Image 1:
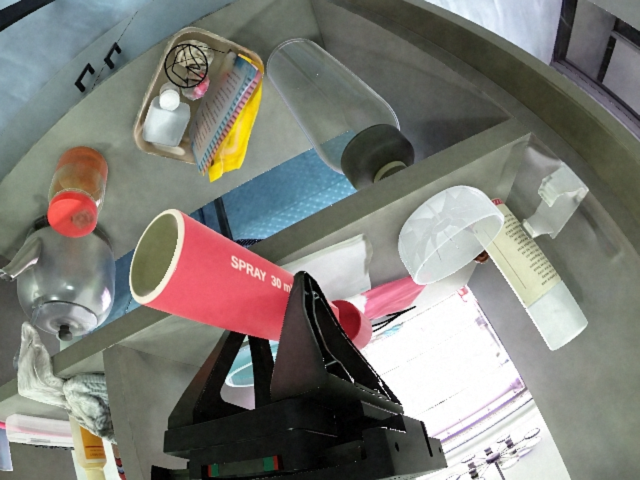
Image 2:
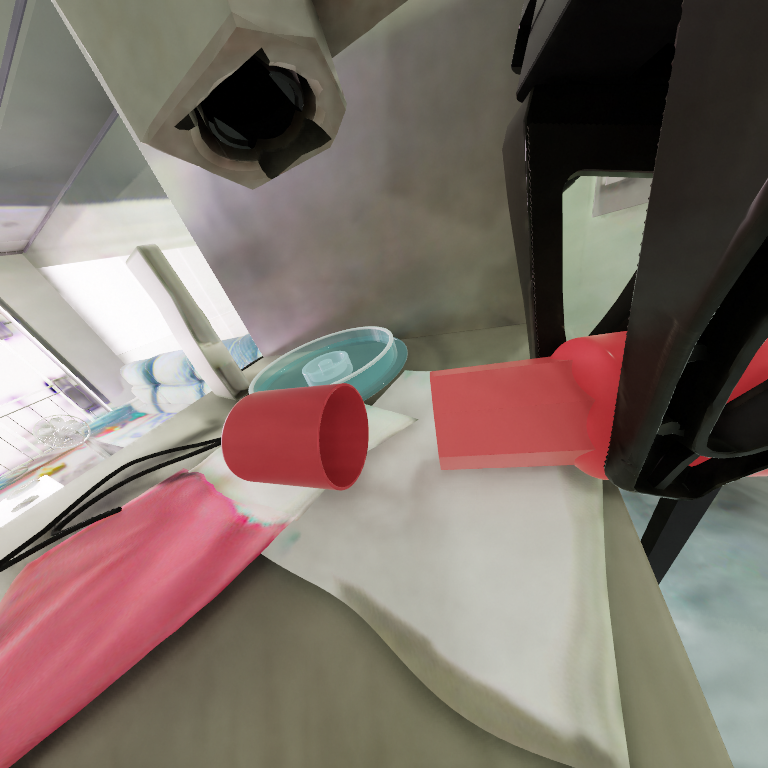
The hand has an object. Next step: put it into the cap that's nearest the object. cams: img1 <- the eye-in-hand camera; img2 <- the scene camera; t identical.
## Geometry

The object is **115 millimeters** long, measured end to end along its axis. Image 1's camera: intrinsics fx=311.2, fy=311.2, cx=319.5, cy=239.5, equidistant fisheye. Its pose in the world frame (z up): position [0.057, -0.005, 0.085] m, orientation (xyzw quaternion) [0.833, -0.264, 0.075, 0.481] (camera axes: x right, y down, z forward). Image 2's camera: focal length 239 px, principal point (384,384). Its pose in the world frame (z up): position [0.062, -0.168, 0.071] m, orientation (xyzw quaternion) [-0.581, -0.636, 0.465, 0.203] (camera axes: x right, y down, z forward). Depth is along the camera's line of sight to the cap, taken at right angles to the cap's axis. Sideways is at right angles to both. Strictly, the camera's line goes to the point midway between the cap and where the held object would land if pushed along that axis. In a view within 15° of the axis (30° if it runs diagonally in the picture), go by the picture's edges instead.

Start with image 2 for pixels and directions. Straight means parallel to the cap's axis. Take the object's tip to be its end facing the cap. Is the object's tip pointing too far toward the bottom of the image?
Yes
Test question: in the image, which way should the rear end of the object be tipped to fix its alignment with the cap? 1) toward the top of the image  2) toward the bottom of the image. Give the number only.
2
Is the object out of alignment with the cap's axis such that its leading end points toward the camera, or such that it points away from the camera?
Toward
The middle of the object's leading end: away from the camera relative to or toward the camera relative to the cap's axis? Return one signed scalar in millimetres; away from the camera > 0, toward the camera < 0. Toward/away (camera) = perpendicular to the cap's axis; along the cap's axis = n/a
0.0
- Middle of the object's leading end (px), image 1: (319,320)
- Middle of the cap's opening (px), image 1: (337,323)
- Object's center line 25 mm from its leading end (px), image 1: (296,312)
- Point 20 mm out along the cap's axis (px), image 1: (327,316)
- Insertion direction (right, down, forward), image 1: [0.38, 0.43, 0.82]
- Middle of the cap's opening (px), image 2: (348,434)
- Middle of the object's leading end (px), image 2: (434,418)
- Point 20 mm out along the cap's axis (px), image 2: (407,434)
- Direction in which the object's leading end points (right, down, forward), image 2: [-0.97, 0.11, 0.21]
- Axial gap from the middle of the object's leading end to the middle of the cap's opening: 28.4 mm
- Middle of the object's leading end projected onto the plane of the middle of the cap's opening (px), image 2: (348,420)
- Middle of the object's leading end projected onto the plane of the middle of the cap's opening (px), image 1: (335,329)
